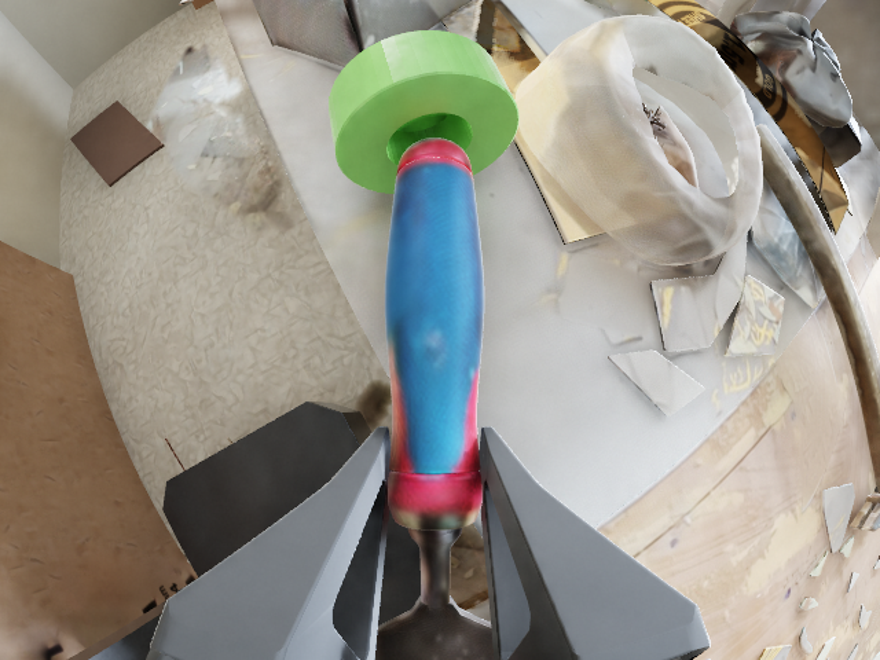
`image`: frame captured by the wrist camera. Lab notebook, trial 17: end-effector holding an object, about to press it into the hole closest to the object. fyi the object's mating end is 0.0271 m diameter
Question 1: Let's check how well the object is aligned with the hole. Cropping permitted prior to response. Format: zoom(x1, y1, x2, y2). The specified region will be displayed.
zoom(240, 0, 660, 420)
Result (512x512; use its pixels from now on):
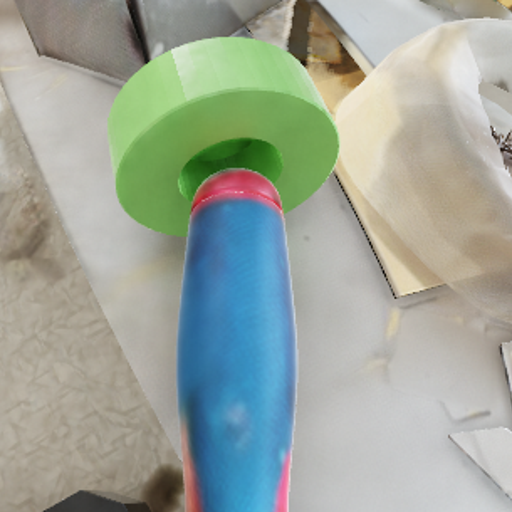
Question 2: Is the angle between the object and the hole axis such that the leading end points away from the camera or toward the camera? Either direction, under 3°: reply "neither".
away
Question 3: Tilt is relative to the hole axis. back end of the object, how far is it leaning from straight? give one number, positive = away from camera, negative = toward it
-7°
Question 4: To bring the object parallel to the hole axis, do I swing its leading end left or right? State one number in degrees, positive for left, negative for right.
13
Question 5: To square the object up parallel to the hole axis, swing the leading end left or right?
left
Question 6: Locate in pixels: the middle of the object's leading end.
(236, 189)
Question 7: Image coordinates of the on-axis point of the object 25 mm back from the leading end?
(236, 259)
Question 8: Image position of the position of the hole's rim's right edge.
(283, 160)
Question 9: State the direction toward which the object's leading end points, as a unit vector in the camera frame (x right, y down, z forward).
[-0.01, -0.96, 0.27]
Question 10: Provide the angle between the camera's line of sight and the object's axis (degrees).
49
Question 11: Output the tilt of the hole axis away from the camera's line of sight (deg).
52
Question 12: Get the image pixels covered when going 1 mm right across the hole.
3.3
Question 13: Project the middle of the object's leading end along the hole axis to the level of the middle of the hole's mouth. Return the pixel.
(231, 174)
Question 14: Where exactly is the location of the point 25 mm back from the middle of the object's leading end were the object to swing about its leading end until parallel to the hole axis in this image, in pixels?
(259, 260)
